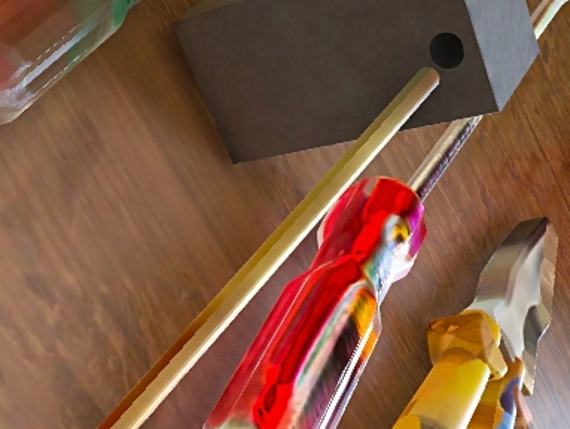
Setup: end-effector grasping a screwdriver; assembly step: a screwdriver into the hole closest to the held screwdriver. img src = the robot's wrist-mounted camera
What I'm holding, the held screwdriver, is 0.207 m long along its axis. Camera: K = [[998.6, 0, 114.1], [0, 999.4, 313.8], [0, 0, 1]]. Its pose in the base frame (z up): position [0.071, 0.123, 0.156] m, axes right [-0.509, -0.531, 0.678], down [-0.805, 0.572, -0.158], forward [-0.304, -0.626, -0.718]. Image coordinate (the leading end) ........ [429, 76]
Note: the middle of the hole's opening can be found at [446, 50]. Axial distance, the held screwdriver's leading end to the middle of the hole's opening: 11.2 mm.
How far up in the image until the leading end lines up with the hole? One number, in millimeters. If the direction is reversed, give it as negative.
1
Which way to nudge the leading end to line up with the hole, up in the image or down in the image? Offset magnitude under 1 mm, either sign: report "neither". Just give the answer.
neither
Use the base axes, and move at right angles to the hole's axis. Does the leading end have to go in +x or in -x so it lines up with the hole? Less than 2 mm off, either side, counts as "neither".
neither
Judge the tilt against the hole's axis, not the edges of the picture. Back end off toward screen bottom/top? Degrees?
Toward screen bottom, 3°
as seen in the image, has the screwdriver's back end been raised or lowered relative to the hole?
it's been lowered.
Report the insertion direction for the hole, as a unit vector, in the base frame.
[0.00, -1.00, 0.00]
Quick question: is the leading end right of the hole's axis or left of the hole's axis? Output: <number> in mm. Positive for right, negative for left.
0
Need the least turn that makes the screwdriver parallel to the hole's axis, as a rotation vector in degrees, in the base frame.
[6, 0, 1]
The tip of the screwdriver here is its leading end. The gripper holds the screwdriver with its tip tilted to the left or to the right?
The tip is tilted to the right.
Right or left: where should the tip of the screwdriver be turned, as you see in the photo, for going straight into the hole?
left
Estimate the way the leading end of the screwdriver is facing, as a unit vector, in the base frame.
[-0.02, -0.99, 0.11]
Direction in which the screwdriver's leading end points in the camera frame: [0.61, -0.57, 0.55]
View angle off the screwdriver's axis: 35°
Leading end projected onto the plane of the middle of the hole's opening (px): [447, 53]
